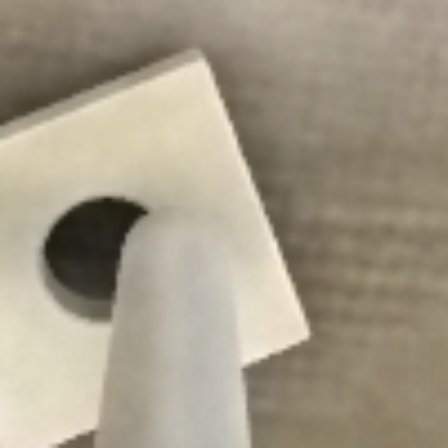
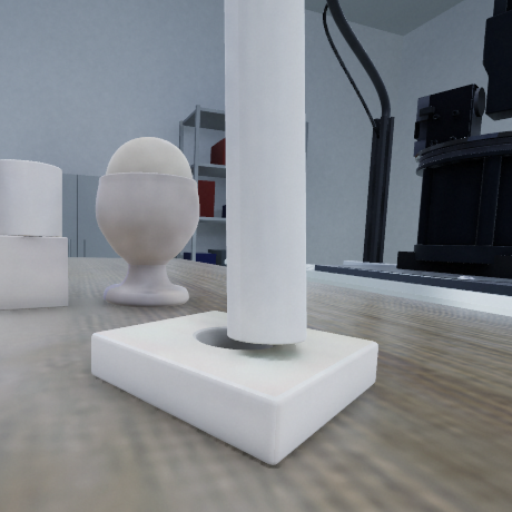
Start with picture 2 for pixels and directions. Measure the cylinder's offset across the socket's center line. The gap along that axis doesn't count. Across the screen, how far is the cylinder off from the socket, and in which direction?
6 mm to the right
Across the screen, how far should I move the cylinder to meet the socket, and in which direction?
6 mm to the left
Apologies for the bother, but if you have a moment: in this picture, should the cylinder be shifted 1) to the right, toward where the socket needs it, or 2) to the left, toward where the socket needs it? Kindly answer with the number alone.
2
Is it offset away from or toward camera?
Toward
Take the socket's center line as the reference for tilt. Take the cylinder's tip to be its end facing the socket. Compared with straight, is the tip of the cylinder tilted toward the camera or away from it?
The tip is tilted 4.2° toward the camera.
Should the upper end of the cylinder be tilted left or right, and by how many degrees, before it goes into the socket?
Right, 2.2 degrees
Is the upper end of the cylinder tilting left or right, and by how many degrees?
Left, 2.2 degrees
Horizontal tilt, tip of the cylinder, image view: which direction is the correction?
Left
